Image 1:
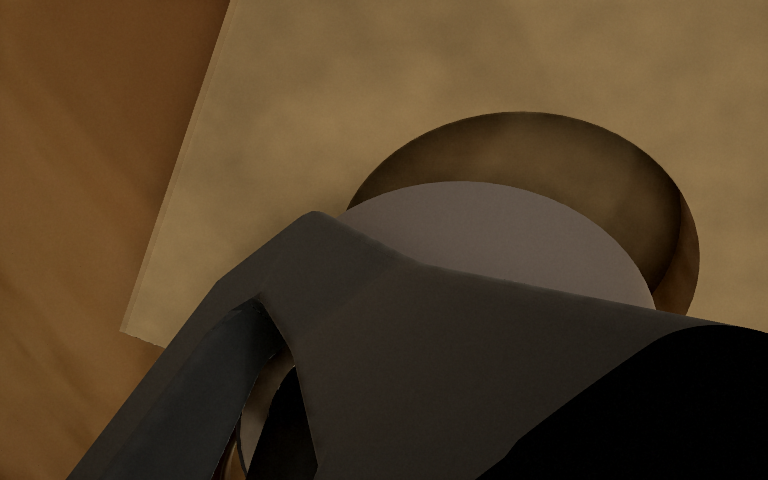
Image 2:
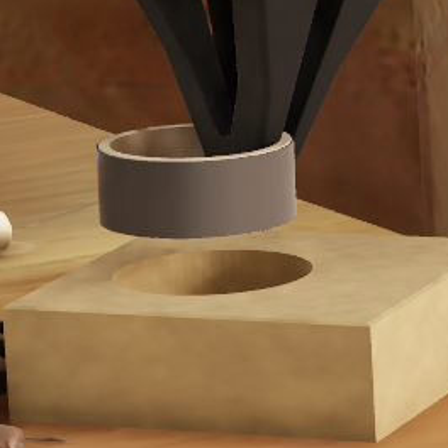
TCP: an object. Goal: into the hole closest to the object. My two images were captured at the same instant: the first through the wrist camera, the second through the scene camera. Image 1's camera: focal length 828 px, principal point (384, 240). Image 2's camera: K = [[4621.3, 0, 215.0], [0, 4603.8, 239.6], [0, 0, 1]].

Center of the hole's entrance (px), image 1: (512, 277)
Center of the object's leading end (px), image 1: (460, 348)
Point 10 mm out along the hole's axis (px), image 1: (515, 327)
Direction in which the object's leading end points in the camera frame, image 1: [0.10, -0.52, 0.85]
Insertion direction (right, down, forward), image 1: [0.09, -0.54, 0.84]
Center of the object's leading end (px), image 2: (198, 219)
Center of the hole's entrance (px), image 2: (212, 272)
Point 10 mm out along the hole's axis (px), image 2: (210, 229)
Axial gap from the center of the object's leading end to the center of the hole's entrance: 11.1 mm
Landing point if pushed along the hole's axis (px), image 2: (200, 266)
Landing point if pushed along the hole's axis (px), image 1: (462, 292)
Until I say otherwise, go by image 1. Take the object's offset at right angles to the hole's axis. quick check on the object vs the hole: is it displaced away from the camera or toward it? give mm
away from the camera, 2.2 mm
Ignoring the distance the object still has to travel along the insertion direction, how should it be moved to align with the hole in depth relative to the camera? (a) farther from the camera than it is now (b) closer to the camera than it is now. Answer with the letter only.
b
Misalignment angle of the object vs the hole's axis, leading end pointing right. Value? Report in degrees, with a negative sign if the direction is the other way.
0
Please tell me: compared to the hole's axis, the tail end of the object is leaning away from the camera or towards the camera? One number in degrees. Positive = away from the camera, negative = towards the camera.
-1
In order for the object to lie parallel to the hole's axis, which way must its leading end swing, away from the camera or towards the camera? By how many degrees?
Towards, 1 degree
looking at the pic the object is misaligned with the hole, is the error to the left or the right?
to the left
